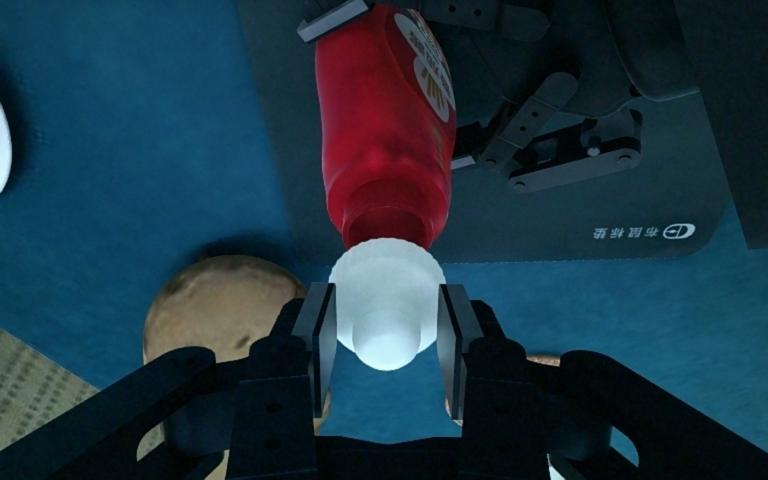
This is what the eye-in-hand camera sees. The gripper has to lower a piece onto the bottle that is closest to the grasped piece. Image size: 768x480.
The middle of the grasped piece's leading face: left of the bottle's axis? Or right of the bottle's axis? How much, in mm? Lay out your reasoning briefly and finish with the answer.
Leading end at (387, 290), bottle at (387, 237)
Gap along the axis ≈ 12.2 mm
Pushed straight on, it lands at (387, 263)
Its miss has a component of 0.2 px left
Scale that way ≈ 2.97 px/mm
Offset = 0.2 / 2.97 = 0.1 mm
Final answer: Left, 0.1 mm
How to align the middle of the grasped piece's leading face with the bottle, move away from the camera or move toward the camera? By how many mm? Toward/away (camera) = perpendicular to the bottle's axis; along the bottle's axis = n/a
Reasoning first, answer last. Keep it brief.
Leading end at (387, 290), bottle at (387, 237)
Gap along the axis ≈ 12.2 mm
Pushed straight on, it lands at (387, 263)
Its miss has a component of 25.7 px away from the camera
Scale that way ≈ 2.09 px/mm
Offset = 25.7 / 2.09 = 12.3 mm
Final answer: Toward, 12.3 mm
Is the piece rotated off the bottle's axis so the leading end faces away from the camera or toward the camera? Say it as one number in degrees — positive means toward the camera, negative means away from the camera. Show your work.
Leading end at (387, 290)
30 mm back along its center line: (386, 347)
If it were straight, that would be at (386, 370)
The difference has a component of 18.3 px toward the camera
At about 1.98 px/mm, that's 18.3 / 1.98 = 9.2 mm
Its rear end leans asin(9.2 / 30) = 18° that way, so its leading end points away from the camera
Final answer: -18
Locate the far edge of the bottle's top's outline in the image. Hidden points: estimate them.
(387, 268)
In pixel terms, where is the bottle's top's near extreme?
(388, 201)
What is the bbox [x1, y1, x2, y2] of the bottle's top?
[342, 202, 433, 268]
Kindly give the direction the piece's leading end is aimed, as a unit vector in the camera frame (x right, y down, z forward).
[0.01, -0.44, 0.90]
